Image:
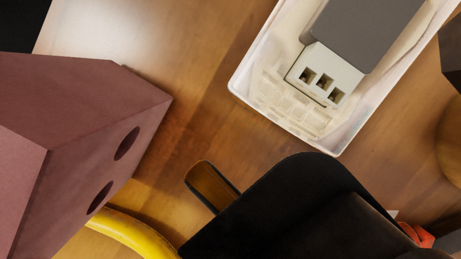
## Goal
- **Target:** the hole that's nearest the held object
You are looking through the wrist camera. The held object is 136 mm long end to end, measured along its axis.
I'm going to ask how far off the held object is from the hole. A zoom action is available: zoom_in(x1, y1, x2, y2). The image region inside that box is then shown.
zoom_in(110, 80, 280, 250)
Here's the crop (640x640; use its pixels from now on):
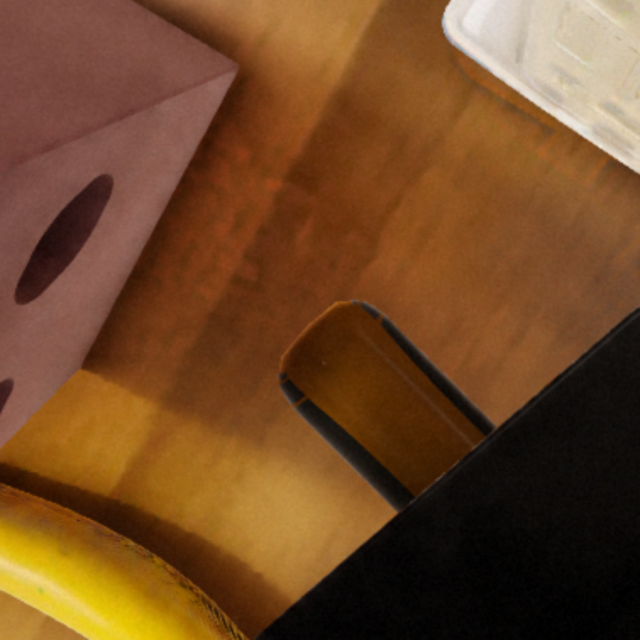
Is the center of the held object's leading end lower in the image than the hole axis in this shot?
No
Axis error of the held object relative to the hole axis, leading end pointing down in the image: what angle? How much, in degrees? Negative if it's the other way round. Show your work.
Leading end at (306, 326)
20 mm back along its center line: (415, 436)
If it were straight, that would be at (440, 402)
The difference has a component of 42.0 px down in the image
At about 8.03 px/mm, that's 42.0 / 8.03 = 5.2 mm
Its rear end leans asin(5.2 / 20) = 15° that way, so its leading end points up in the image
Answer: -15
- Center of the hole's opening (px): (66, 238)
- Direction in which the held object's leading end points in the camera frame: [-0.69, -0.72, -0.07]
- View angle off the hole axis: 76 degrees
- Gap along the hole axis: 30.0 mm
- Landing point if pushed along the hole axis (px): (92, 206)
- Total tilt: 15 degrees
